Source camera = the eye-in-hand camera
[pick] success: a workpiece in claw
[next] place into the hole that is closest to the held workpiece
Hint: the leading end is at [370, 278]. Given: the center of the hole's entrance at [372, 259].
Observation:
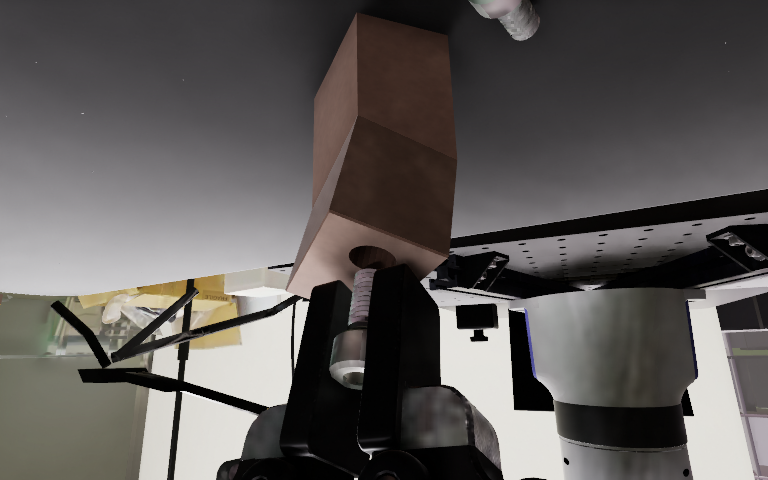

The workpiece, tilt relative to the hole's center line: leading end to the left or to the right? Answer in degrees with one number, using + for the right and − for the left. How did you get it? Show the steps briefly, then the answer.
Leading end at [370, 278]
20 mm back along its center line: [361, 356]
If it were straight, that would be at [354, 359]
The difference has a component of 6.8 px to the right
At about 4.77 px/mm, that's 6.8 / 4.77 = 1.4 mm
Its rear end leans asin(1.4 / 20) = 4° that way, so its leading end points to the left
Final answer: -4
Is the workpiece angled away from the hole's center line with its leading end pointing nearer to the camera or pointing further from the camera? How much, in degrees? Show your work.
If it were straight, the workpiece would be seen about 61° from end-on
It's seen about 54° from end-on
Its rear end leans 61 - 54 = 7° nearer to the camera, so its leading end points further from the camera
Final answer: 7 deg further
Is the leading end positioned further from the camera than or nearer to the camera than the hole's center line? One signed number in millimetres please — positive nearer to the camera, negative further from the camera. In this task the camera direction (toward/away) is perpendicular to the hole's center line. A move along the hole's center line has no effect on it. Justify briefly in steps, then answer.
Leading end at [370, 278], hole at [372, 259]
Gap along the axis ≈ 1.0 mm
Pushed straight in, it lands at [371, 274]
Its miss has a component of 14.9 px further from the camera
Scale that way ≈ 2.19 px/mm
Offset = 14.9 / 2.19 = 6.8 mm
Final answer: -6.8
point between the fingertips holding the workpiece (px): [380, 297]
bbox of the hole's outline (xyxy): [348, 245, 396, 272]
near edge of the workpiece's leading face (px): [372, 268]
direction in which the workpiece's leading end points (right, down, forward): [0.07, -0.75, 0.66]
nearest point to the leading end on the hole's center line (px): [371, 263]
